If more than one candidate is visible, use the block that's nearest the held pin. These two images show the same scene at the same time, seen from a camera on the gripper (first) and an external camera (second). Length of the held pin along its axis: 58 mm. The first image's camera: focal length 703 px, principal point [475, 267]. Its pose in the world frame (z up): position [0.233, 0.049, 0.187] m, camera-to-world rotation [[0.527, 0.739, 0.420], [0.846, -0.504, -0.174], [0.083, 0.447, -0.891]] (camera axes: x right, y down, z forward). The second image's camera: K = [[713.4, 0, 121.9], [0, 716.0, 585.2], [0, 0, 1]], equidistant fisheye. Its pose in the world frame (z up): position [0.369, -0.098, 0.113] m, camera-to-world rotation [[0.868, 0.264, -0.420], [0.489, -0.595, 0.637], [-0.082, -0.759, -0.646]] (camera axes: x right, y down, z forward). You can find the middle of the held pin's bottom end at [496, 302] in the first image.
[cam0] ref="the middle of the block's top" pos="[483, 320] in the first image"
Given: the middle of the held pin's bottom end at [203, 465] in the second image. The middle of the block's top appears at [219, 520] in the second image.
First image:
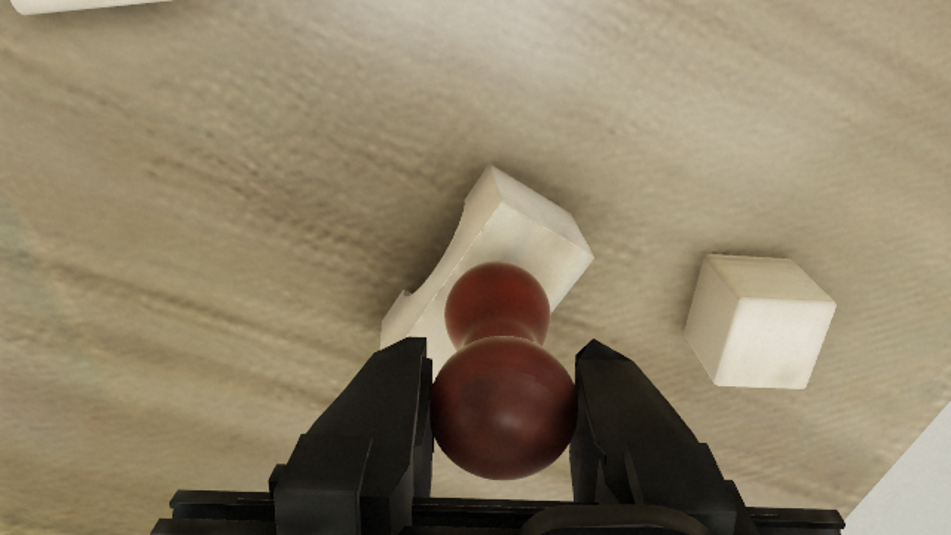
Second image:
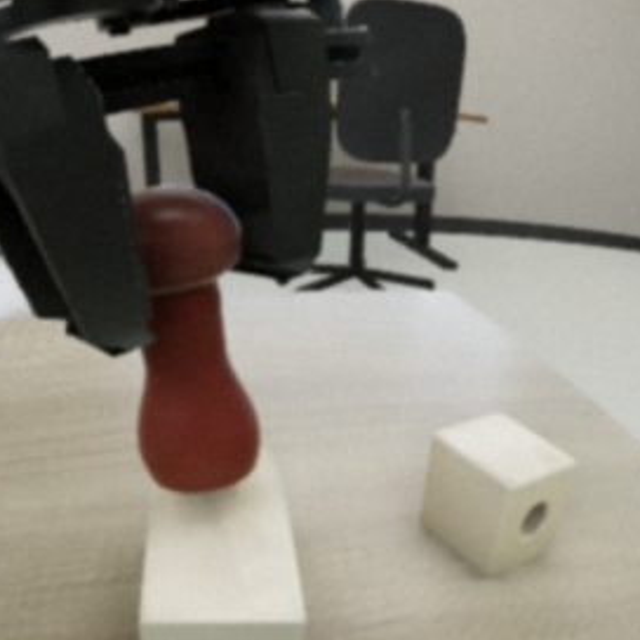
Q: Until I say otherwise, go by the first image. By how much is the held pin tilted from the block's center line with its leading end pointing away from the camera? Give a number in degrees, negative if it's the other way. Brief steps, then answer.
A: If it were straight, the held pin would be seen about 30° from end-on
It's seen about 25° from end-on
Its back end leans 30 - 25 = 5° nearer to the camera, so its leading end points further from the camera
=> 5

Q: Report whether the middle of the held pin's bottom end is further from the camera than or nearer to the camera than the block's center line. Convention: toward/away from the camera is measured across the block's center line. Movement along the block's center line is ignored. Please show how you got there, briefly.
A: The first image: leading end at [496, 302], block at [483, 320]
The second image: leading end at [203, 465], block at [219, 520]
Let g be the gap along the axis, d the offset away from the first image's camera, and s the offset to the right in the first image
s ≈ 4.2 mm
In the first image it looks -3.6 mm out along the axis: 0.52 g + 0.85 d - 0.02 s = -3.6
In the second image it looks 11.4 mm out along the axis: 0.82 g - 0.41 d + 0.41 s = 11.4
Solving: g = 7.5 mm, d = -8.7 mm
=> nearer

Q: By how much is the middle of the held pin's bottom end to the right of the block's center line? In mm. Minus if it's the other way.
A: 4.2

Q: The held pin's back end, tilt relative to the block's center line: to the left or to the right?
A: left

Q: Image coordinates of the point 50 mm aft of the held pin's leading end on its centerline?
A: [503, 417]

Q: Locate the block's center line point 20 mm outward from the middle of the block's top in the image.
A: [491, 363]

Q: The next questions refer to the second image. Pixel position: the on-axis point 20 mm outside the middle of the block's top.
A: [218, 433]

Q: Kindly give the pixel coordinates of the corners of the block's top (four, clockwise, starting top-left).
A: [153, 448], [276, 446], [307, 621], [137, 622]

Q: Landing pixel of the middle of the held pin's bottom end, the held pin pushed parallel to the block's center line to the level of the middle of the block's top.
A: [204, 495]

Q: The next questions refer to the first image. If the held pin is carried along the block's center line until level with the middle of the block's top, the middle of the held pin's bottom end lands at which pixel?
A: [493, 288]
